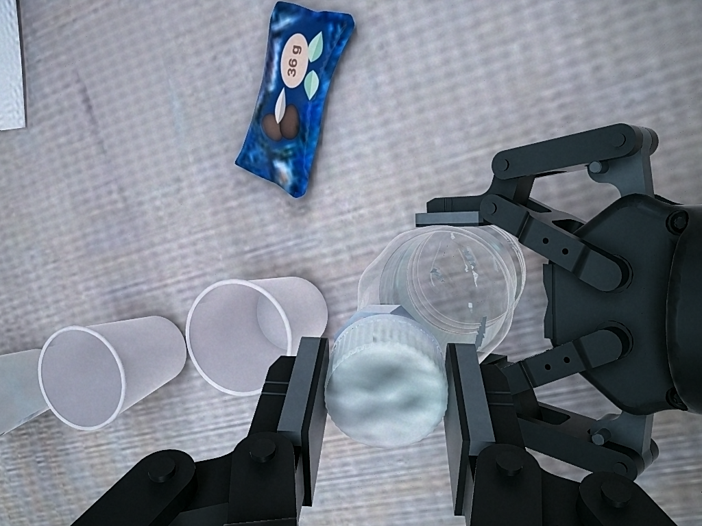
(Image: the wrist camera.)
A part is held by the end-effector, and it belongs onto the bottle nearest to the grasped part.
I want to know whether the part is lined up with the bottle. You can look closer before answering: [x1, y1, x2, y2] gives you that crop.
[280, 270, 520, 510]
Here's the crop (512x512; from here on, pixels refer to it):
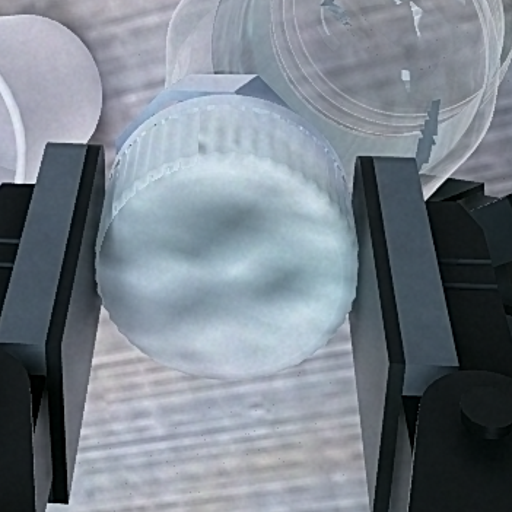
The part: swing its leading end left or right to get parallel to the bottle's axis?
right
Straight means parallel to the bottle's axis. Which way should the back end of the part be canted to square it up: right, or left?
It should be canted left.
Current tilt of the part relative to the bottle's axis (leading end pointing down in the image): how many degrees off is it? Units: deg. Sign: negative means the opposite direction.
-15.2
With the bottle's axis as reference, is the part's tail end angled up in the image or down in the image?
down
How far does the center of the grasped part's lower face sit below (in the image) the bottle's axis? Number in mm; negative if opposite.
1
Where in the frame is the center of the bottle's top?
(201, 180)
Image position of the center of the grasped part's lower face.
(227, 202)
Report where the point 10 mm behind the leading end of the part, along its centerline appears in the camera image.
(226, 245)
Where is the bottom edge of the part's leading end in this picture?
(227, 304)
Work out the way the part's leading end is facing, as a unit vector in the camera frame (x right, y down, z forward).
[0.07, -0.37, 0.93]
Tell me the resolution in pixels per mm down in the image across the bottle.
7.2
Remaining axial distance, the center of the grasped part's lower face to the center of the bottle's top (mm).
8 mm
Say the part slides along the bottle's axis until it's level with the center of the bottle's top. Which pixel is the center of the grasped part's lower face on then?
(242, 187)
